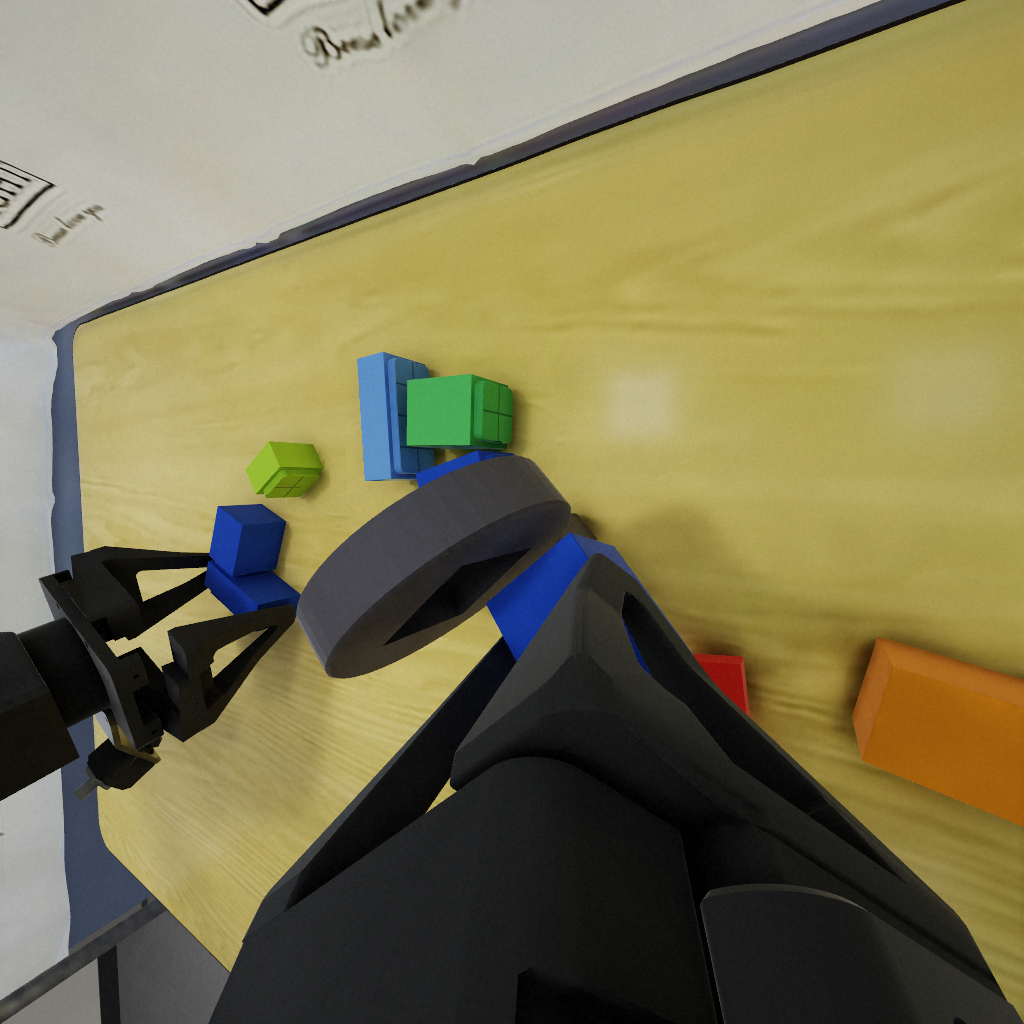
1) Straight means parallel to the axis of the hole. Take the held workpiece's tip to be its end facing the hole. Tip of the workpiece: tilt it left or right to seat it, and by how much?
Left by 6°
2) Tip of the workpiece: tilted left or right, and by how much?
Right by 6°
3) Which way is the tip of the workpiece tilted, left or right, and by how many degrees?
Right, 6 degrees
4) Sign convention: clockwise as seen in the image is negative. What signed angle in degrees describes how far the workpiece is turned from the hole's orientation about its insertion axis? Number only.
-7
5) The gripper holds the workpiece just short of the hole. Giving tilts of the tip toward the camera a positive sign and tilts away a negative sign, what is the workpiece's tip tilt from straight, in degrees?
-10°
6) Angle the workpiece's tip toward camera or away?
toward
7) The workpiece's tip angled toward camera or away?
away
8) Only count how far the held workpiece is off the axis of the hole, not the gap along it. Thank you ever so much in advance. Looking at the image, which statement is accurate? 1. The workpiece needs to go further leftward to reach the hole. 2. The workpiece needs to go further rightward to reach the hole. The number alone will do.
1
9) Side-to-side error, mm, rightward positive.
25 mm
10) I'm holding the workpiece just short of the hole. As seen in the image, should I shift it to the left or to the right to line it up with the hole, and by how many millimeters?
To the left, 25 mm
